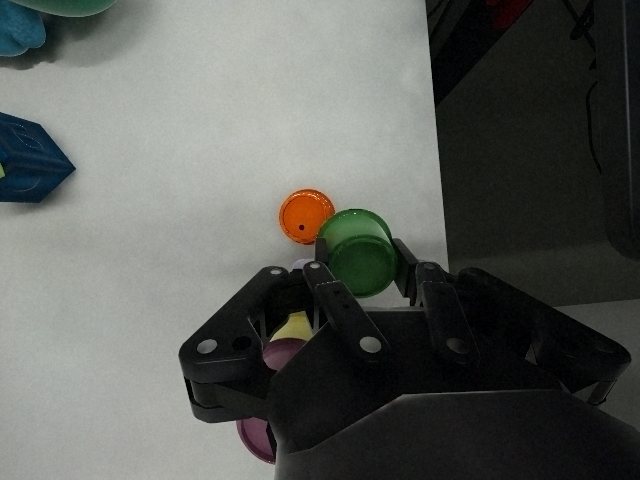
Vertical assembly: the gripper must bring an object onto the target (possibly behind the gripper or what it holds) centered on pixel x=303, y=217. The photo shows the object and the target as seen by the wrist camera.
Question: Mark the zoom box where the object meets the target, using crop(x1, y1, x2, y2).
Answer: crop(250, 140, 510, 400)
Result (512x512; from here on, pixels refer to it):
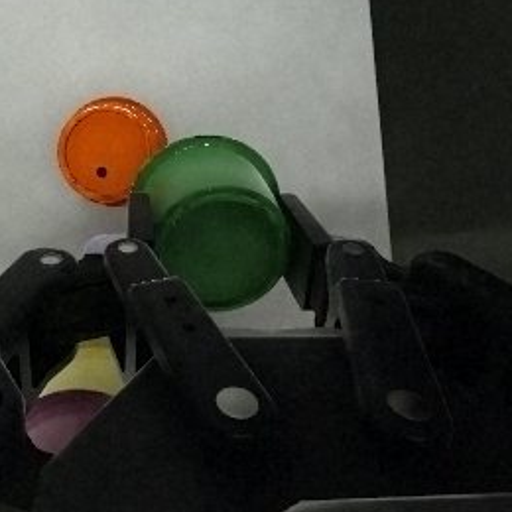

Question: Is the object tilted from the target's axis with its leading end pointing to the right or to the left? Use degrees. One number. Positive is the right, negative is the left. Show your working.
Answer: Leading end at (203, 206)
30 mm back along its center line: (217, 245)
If it were straight, that would be at (209, 218)
The difference has a component of 8.6 px to the right
At about 3.27 px/mm, that's 8.6 / 3.27 = 2.6 mm
Its back end leans asin(2.6 / 30) = 5° that way, so its leading end points to the left
=> -5

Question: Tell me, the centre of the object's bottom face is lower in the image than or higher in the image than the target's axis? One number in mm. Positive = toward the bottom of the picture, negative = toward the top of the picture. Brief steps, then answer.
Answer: Leading end at (203, 206), target at (105, 152)
Gap along the axis ≈ 20.6 mm
Pushed straight on, it lands at (199, 200)
Its miss has a component of 47.4 px toward the bottom of the picture
Scale that way ≈ 2.47 px/mm
Offset = 47.4 / 2.47 = 19.2 mm
=> 19.2

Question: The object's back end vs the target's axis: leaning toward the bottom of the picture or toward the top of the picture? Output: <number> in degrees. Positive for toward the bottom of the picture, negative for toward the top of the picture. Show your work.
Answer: Leading end at (203, 206)
30 mm back along its center line: (217, 245)
If it were straight, that would be at (209, 218)
The difference has a component of 28.5 px toward the bottom of the picture
At about 3.21 px/mm, that's 28.5 / 3.21 = 8.9 mm
Its back end leans asin(8.9 / 30) = 17° that way, so its leading end points toward the top of the picture
=> 17

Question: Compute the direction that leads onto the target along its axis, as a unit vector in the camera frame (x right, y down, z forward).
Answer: [0.06, -0.10, 0.99]

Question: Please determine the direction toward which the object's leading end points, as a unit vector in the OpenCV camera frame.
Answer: [-0.03, -0.39, 0.92]

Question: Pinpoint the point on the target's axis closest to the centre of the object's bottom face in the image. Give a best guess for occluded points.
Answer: (98, 153)
